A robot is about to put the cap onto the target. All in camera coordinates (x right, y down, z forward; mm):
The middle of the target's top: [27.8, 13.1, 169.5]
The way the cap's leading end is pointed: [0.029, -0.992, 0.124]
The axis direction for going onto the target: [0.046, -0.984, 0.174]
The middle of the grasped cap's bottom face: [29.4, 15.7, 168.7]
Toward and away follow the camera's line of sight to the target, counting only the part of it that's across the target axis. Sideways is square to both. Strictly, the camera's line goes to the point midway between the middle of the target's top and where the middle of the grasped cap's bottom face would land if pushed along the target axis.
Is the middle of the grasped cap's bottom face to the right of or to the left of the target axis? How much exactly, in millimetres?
2 mm right
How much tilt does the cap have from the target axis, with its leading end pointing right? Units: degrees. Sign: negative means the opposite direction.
0
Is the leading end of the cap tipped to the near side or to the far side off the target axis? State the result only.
Near side
